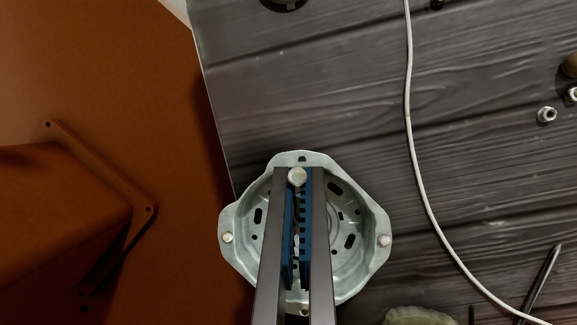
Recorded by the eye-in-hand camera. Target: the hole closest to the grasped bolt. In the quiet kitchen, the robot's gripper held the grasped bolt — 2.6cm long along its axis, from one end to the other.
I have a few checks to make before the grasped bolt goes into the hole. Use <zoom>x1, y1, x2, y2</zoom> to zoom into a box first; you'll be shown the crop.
<zoom>250, 120, 350, 220</zoom>
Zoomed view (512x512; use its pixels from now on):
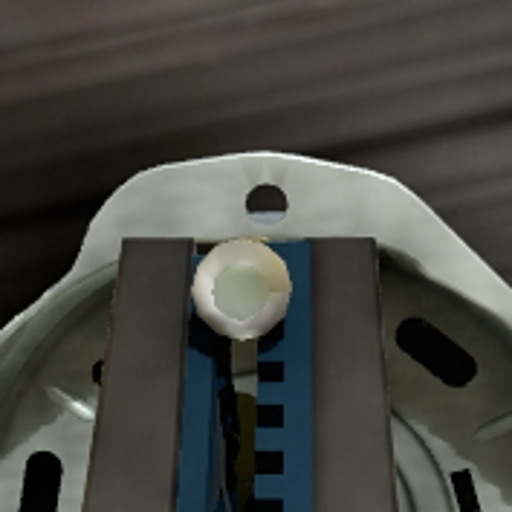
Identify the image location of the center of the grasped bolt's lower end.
(254, 256)
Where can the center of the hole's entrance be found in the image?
(266, 205)
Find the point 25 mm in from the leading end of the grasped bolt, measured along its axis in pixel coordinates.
(241, 290)
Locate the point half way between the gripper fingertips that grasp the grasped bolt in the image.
(252, 335)
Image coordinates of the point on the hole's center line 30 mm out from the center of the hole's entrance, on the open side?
(250, 256)
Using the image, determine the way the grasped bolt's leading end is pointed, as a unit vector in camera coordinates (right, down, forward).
[0.08, -0.07, 0.99]
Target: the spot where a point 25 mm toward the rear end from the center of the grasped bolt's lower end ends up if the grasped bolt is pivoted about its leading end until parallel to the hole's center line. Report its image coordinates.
(236, 320)
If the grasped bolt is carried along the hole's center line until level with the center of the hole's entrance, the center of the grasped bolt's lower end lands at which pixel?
(269, 205)
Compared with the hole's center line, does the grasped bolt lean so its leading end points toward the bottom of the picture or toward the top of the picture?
down
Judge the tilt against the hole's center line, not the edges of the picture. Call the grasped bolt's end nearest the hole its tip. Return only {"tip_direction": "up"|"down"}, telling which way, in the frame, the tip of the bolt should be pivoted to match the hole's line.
{"tip_direction": "up"}
